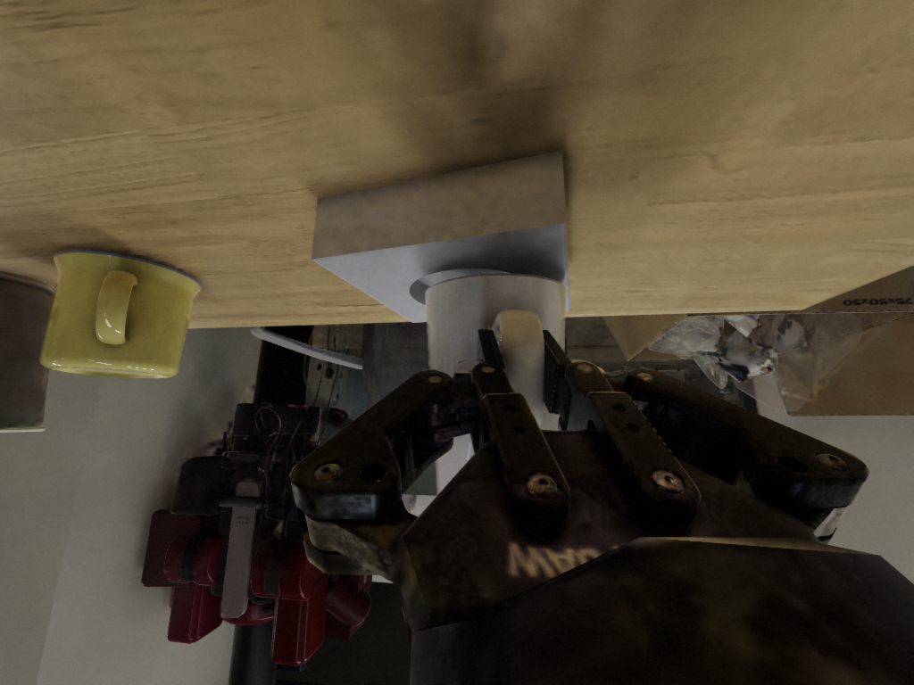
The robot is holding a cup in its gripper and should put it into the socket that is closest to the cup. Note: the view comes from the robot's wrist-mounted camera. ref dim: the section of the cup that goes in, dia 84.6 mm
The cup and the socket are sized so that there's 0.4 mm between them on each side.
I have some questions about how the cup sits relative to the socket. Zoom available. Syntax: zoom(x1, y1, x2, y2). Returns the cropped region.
zoom(350, 110, 680, 440)
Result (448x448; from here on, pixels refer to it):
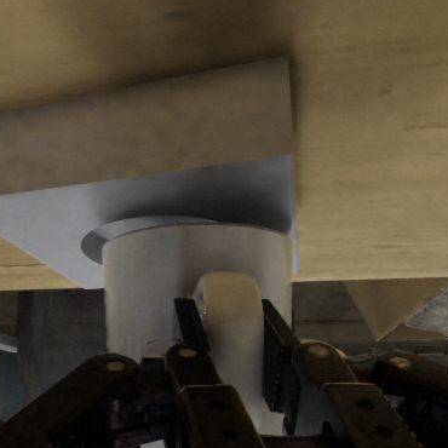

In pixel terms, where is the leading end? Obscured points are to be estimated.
(195, 248)

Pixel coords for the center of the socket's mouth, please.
(165, 250)

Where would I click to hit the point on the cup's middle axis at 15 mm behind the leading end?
(196, 281)

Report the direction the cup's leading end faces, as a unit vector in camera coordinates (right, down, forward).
[-0.01, -0.99, 0.11]

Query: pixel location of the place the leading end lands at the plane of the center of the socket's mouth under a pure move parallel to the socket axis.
(195, 230)

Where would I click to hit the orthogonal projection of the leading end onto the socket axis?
(165, 267)

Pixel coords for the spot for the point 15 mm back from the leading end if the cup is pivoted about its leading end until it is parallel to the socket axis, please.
(196, 281)

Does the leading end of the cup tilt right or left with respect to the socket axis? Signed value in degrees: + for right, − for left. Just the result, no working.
-1

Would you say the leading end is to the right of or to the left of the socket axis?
right

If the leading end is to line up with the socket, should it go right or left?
left

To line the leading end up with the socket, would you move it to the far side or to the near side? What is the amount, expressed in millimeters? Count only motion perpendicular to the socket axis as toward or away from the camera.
26.0 mm to the far side

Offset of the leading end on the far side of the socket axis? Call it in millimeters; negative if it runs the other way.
-26.0

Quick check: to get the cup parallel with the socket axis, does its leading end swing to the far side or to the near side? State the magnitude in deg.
6 degrees to the far side

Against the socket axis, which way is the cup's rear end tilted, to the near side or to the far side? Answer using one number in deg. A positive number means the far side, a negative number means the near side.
+6
